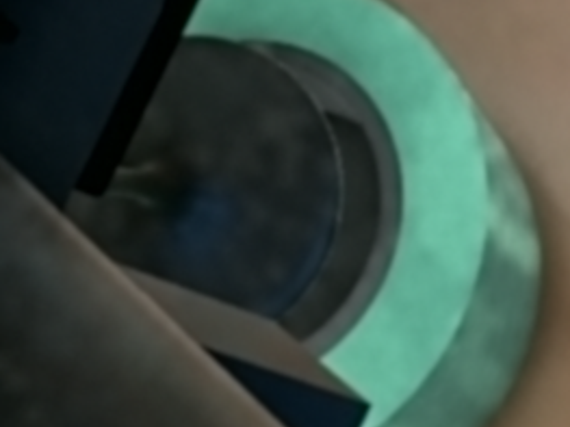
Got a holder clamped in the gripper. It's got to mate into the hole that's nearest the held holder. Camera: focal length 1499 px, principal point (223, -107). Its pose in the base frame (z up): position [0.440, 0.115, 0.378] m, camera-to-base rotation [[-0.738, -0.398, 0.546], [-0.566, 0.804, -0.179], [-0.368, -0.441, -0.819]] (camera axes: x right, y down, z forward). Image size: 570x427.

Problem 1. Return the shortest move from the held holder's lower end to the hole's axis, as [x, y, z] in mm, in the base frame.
[-3.9, -1.6, 0.0]
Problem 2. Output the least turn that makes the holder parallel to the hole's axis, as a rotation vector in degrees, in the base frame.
[9, 13, 0]
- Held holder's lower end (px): (192, 188)
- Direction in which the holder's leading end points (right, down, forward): [0.27, 0.21, 0.94]
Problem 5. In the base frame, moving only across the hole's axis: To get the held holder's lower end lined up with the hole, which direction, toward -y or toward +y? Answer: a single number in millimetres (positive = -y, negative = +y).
1.6
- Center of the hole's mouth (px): (230, 207)
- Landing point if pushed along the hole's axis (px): (214, 204)
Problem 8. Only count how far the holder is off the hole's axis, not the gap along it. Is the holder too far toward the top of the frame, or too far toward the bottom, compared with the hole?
Too far toward the top
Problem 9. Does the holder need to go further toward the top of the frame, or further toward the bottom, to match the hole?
Further toward the bottom
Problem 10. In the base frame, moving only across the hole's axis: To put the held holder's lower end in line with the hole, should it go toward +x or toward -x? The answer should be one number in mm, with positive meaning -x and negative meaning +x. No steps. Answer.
3.9
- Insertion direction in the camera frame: [0.37, 0.44, 0.82]
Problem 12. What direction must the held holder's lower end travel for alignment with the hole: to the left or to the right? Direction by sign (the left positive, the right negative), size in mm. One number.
-4.1
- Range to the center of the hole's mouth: 35.6 cm
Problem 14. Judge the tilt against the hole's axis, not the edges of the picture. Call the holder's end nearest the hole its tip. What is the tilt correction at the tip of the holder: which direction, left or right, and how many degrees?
Right, 5°
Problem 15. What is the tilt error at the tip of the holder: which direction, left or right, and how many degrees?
Left, 5°
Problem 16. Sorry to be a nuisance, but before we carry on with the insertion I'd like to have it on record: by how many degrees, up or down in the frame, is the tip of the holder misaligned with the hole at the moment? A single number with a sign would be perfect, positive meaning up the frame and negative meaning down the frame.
+15°
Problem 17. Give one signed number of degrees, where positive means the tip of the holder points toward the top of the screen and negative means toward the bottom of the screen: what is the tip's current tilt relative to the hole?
15
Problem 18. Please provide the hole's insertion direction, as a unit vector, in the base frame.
[0.00, 0.00, -1.00]
